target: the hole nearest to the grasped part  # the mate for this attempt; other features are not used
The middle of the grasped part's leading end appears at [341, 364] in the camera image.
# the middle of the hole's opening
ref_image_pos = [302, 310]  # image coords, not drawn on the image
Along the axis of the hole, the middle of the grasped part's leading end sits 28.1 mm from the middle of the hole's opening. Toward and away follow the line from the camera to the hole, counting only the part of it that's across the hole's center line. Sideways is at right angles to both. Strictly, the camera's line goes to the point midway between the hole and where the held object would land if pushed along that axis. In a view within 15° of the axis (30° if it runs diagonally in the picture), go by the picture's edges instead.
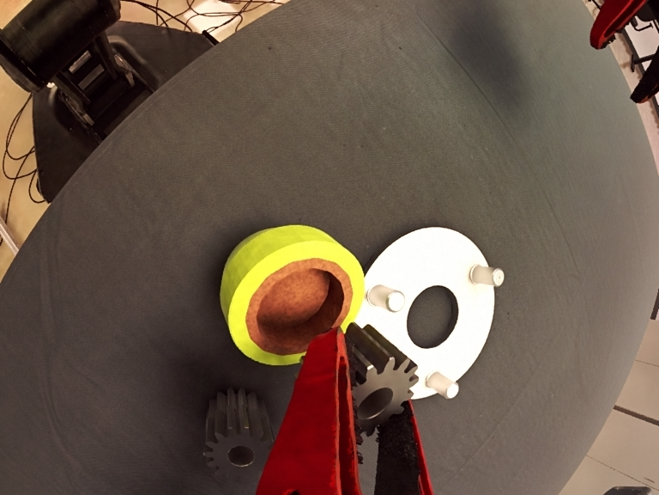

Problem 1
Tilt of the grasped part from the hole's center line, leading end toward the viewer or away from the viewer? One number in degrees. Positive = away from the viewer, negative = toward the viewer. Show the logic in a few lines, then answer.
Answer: If it were straight, the grasped part would be seen about 55° from end-on
It's seen about 50° from end-on
Its back end leans 55 - 50 = 5° toward the viewer, so its leading end points away from the viewer
Answer: 5
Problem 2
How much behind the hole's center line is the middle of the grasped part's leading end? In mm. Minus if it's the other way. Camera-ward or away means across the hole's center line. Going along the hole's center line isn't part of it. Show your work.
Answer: Leading end at [341, 364], hole at [302, 310]
Gap along the axis ≈ 28.1 mm
Pushed straight in, it lands at [311, 325]
Its miss has a component of 17.3 px away from the viewer
Scale that way ≈ 1.53 px/mm
Offset = 17.3 / 1.53 = 11.3 mm
Answer: 11.3
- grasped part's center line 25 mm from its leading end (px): [374, 403]
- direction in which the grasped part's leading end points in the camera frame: [-0.47, -0.32, 0.83]
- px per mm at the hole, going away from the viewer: 1.6
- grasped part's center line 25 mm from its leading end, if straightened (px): [374, 407]
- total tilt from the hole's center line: 5°
